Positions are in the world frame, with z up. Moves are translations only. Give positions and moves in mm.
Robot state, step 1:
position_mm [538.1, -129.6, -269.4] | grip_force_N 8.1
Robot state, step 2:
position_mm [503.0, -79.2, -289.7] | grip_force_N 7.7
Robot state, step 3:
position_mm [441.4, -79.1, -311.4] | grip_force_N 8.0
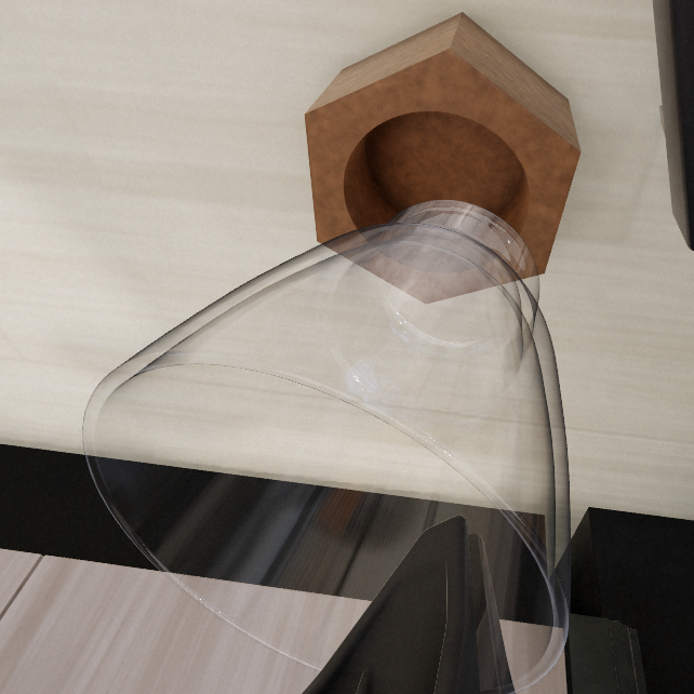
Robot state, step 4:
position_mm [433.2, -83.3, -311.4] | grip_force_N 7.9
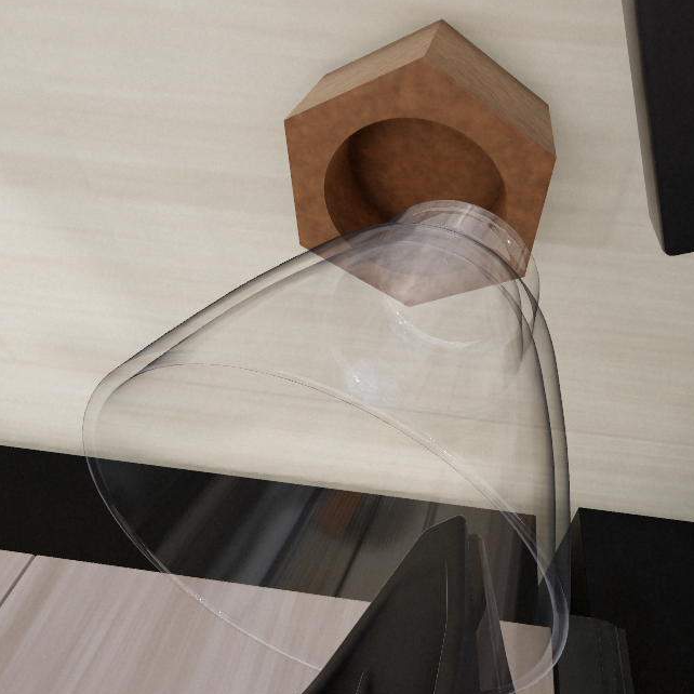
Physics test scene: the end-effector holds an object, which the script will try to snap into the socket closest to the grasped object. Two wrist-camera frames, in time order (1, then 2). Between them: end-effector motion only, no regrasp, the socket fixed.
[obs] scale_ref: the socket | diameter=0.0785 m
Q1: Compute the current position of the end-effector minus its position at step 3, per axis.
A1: [-8.2, -4.2, 0.0]
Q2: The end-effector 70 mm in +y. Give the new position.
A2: [433.2, -13.3, -311.4]
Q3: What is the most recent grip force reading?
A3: 7.9 N
